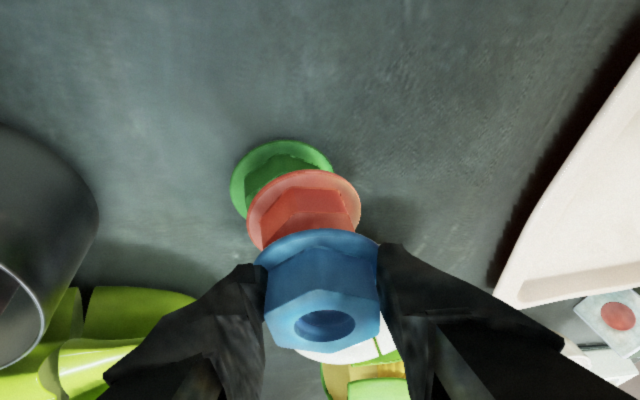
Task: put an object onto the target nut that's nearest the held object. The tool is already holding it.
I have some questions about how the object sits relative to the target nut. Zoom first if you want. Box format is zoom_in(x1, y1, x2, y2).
zoom_in(220, 190, 430, 400)
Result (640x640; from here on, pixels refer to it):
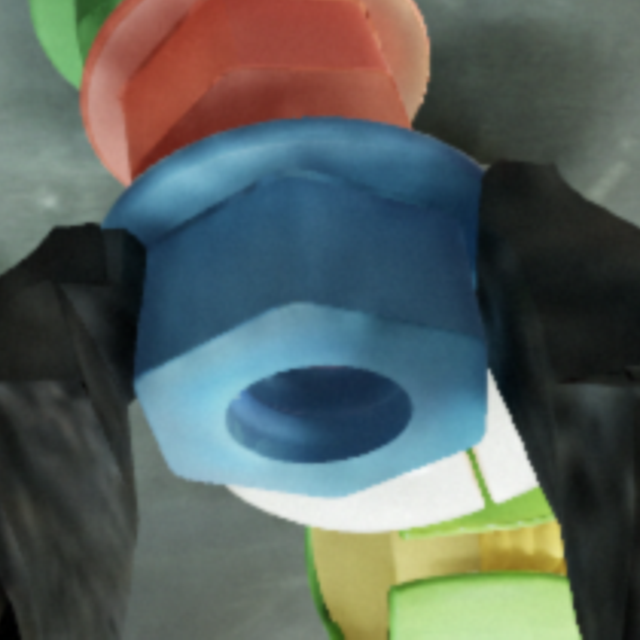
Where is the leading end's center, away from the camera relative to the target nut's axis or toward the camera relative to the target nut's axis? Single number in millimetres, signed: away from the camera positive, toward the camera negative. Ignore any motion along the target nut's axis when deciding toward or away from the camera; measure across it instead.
2
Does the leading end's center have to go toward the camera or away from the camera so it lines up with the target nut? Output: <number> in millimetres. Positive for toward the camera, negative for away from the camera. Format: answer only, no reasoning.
2
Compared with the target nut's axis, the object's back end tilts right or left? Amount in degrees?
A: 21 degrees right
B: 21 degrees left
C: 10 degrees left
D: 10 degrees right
C
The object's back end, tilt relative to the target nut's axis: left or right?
Left
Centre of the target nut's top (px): (284, 178)
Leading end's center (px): (308, 262)
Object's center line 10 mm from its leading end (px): (316, 375)
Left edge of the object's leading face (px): (103, 294)
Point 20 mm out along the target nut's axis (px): (341, 381)
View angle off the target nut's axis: 47 degrees
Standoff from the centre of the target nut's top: 8 mm
